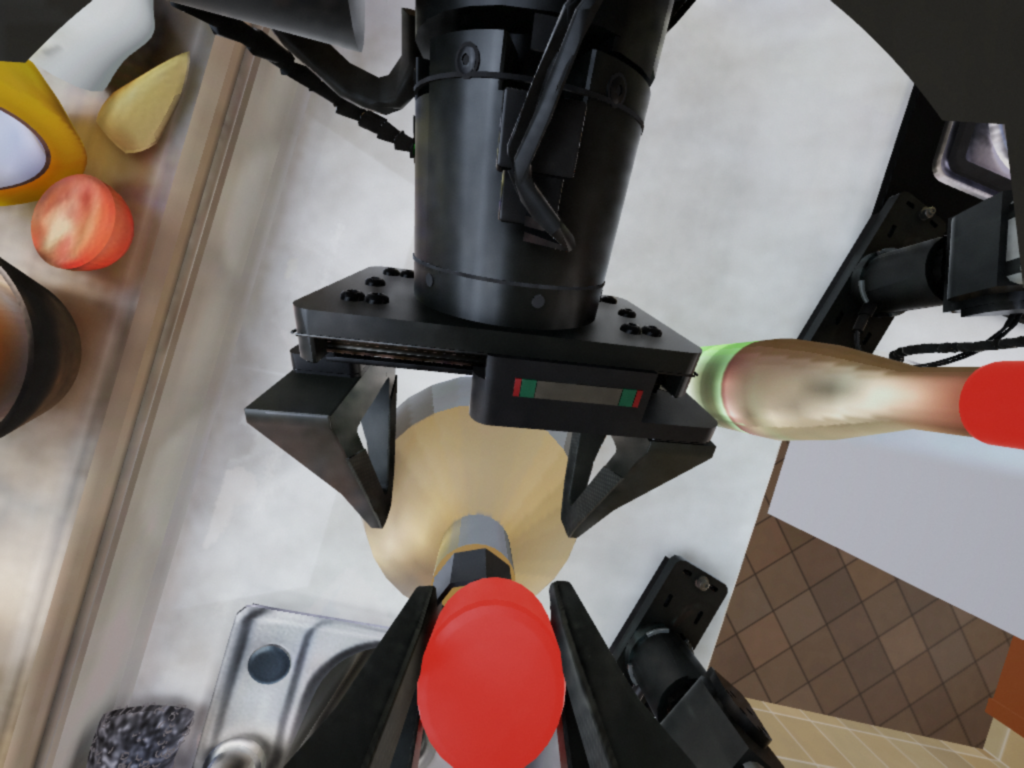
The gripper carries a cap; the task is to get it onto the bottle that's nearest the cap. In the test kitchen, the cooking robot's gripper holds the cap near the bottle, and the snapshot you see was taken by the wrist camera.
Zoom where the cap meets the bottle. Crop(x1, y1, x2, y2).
crop(360, 498, 630, 768)
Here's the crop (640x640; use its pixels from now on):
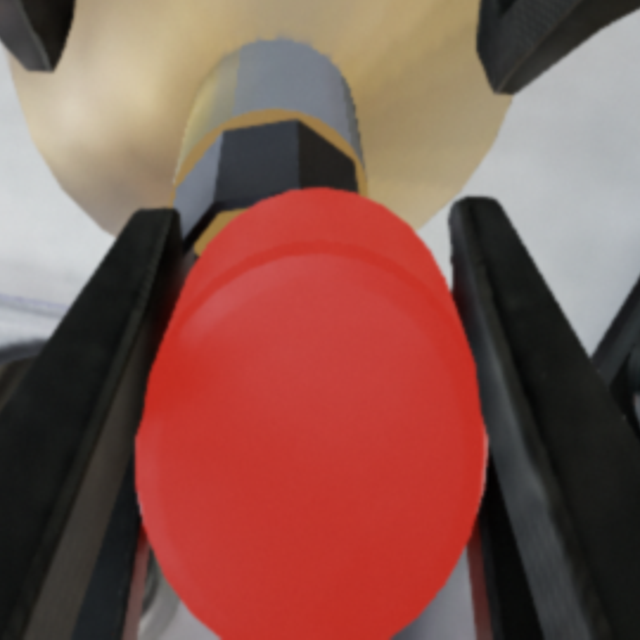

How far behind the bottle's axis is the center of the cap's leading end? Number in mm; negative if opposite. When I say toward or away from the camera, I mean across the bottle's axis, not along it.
0

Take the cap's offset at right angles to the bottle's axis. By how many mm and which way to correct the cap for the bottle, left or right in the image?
5 mm left

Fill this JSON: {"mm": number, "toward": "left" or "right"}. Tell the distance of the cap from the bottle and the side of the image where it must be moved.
{"mm": 5, "toward": "left"}

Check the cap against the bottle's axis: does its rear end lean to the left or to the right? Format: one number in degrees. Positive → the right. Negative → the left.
-3

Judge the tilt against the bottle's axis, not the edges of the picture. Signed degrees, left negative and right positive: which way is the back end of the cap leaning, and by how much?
-3°

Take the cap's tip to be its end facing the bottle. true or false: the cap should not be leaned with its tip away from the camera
true

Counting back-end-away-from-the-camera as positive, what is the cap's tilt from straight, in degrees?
-16 degrees
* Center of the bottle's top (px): x=268, y=295
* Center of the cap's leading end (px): x=315, y=339
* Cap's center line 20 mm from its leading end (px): x=312, y=452
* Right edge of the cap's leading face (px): x=454, y=330
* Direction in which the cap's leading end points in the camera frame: [-0.04, 0.24, 0.97]
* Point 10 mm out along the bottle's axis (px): x=266, y=364
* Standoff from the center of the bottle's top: 7 mm
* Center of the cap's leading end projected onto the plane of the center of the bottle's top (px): x=312, y=295
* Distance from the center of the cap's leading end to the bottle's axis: 5 mm
